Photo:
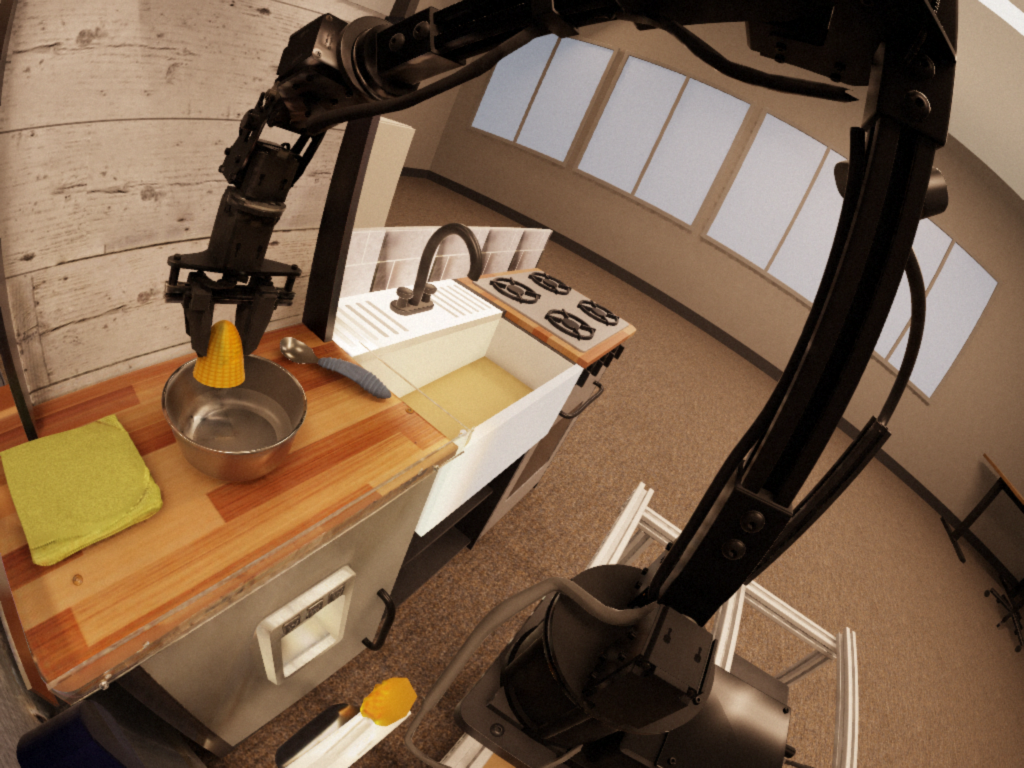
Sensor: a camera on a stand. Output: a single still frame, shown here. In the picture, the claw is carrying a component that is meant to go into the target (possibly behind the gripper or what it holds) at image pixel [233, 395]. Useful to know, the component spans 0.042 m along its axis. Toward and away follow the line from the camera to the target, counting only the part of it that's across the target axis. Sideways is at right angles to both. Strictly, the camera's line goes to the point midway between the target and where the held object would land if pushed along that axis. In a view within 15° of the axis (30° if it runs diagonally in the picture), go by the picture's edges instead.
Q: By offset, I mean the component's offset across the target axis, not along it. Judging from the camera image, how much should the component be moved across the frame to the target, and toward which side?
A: 11.7 mm toward the right

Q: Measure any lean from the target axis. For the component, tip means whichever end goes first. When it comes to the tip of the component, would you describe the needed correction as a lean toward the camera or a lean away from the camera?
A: Away

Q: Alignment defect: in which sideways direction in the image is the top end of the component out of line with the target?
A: Right

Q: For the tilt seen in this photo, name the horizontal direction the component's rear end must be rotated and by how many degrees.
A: Left, 6°
